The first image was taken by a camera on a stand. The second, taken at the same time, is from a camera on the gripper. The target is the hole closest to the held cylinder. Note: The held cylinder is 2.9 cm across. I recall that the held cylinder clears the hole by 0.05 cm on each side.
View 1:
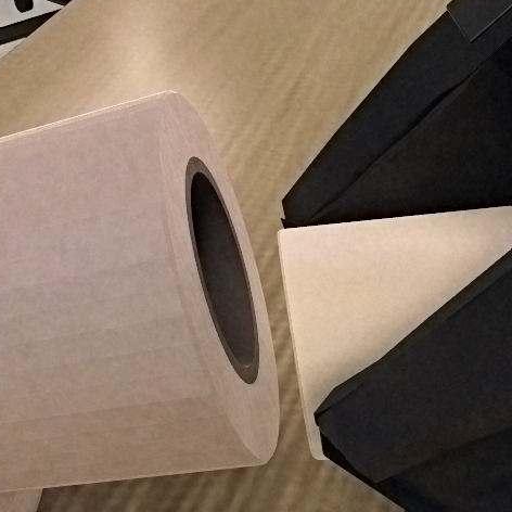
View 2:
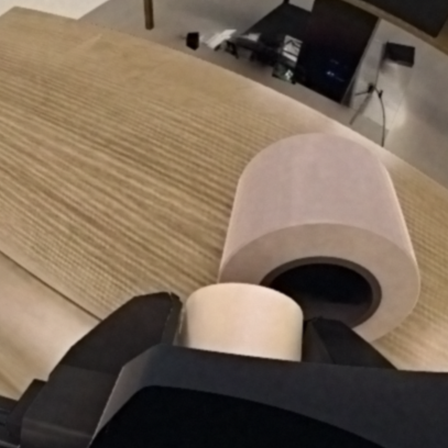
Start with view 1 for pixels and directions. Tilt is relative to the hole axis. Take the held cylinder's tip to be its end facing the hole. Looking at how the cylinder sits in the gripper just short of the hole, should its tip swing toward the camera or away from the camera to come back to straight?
Its tip should swing 7° away from the camera.
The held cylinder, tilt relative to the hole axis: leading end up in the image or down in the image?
up
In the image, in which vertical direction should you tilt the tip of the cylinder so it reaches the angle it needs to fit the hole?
Down
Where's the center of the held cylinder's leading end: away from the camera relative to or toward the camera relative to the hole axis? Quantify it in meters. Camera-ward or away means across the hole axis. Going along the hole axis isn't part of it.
toward, 0.0167 m
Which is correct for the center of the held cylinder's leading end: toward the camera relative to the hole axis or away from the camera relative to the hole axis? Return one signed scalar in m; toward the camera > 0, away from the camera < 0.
0.0167
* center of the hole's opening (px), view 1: (223, 266)
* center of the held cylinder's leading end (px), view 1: (294, 341)
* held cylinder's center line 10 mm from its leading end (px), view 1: (376, 335)
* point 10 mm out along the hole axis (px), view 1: (289, 253)
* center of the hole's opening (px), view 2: (319, 300)
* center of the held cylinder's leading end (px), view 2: (244, 312)
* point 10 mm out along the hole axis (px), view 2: (319, 331)
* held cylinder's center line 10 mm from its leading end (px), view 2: (239, 349)
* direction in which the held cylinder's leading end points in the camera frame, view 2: [0.13, -0.84, 0.53]
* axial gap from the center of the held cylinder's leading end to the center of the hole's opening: 0.0100 m
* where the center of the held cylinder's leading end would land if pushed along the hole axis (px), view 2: (248, 281)
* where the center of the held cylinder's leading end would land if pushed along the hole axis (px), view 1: (218, 353)
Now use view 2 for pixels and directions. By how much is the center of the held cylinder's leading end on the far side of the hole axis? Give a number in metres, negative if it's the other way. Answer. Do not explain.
-0.0066
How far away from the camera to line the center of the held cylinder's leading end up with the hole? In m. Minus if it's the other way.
0.0066
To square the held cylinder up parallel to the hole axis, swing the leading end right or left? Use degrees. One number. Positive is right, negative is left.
0
